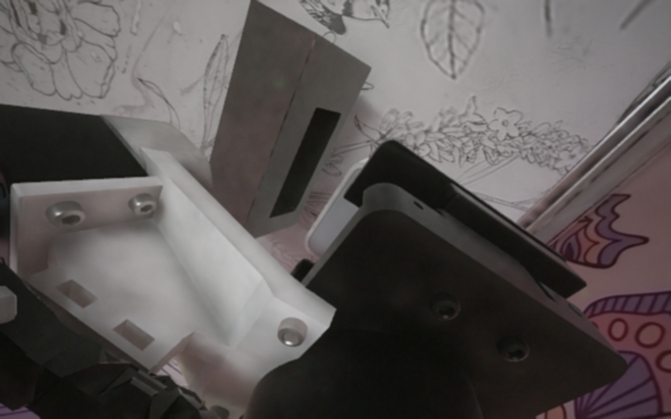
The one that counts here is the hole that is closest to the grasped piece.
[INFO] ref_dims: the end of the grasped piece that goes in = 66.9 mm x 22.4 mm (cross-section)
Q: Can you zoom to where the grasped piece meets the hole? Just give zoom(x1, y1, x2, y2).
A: zoom(140, 20, 390, 270)
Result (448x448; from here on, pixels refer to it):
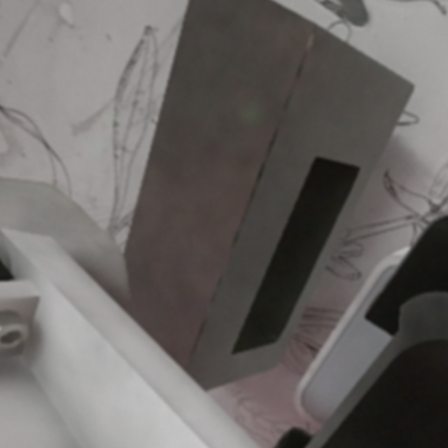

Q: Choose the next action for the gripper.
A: Swing the grasped piece's rear end 13° nearer to the camera, pivoting on its leading end. Move the grasped piece 3.8 mm toward the top of the picture and 18.5 mm nearer to the camera. Then slide it straight in.

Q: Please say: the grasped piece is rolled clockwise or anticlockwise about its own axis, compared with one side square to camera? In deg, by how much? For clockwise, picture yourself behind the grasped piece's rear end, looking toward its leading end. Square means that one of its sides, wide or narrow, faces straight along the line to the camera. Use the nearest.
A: 26° anticlockwise

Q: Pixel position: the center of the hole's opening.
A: (293, 265)

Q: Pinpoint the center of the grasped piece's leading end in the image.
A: (344, 322)

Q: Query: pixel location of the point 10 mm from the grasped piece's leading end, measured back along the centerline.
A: (368, 340)

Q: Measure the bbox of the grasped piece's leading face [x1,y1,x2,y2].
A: [288, 244, 403, 397]

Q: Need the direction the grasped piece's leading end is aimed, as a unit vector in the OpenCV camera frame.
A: [-0.78, -0.61, 0.12]

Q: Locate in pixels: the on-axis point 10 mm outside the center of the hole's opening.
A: (316, 283)

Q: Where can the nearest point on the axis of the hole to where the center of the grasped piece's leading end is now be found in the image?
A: (334, 298)

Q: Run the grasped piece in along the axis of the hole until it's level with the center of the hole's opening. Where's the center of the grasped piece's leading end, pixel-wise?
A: (307, 291)
